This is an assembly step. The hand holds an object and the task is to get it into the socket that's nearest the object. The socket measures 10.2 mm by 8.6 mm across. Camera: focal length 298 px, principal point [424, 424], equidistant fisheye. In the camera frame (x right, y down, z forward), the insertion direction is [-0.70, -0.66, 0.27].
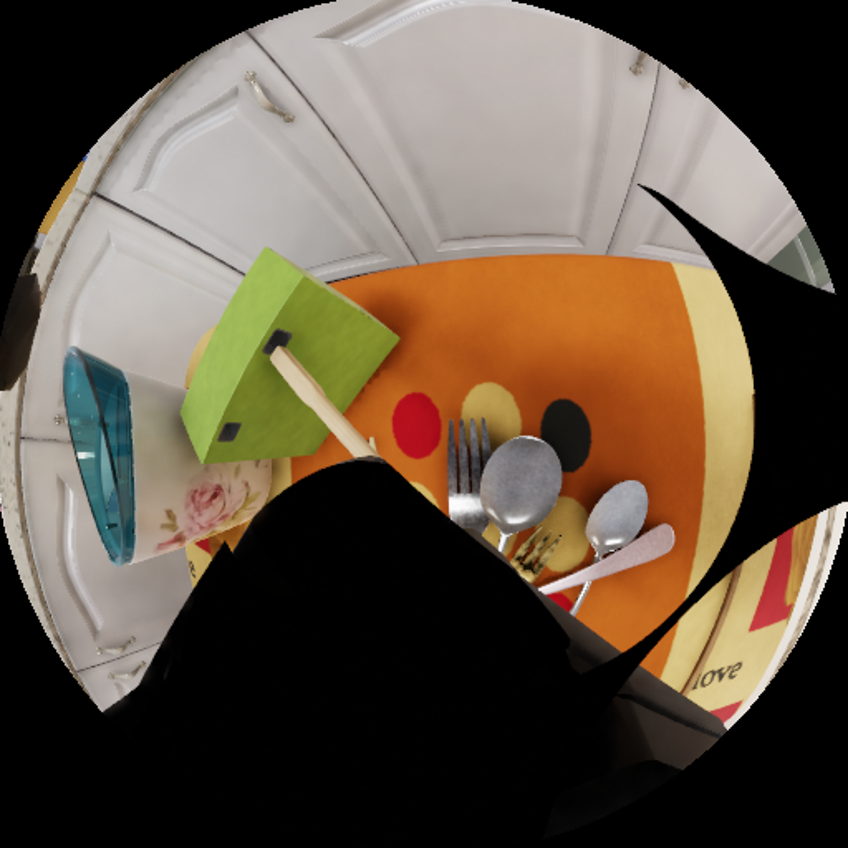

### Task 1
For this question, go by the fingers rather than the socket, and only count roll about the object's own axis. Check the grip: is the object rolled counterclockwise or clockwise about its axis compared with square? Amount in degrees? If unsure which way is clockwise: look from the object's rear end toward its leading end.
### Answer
Hard to tell from this view: somewhere between 1.0 degrees clockwise and 31.0 degrees counterclockwise. I'd look again from closer, or from another side.

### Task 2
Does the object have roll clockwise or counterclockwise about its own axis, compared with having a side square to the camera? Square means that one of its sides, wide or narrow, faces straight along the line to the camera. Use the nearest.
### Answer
counterclockwise

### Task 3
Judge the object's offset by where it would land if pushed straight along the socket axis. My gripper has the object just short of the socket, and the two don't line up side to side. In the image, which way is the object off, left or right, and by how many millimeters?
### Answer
Left, 2.4 mm

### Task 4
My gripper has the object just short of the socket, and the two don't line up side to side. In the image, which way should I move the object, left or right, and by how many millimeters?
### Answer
Right, 2.4 mm

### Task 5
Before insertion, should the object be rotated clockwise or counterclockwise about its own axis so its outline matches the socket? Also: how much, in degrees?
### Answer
Can't tell exactly from this view: somewhere between 25.0 degrees clockwise and 6.0 degrees counterclockwise. I'd look again from closer, or from another side.

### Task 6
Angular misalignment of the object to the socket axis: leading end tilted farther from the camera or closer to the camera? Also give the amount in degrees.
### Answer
closer, 0.4 degrees

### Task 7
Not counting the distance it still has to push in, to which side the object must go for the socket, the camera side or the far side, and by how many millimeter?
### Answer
To the camera side, 1.8 mm.
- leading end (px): [277, 352]
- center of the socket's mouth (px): [277, 343]
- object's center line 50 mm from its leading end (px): [353, 441]
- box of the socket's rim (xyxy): [262, 329, 291, 355]
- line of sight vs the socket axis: 43.7 degrees
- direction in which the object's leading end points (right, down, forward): [-0.70, -0.66, 0.26]
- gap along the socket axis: 2.4 mm
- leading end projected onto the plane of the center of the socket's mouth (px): [274, 349]
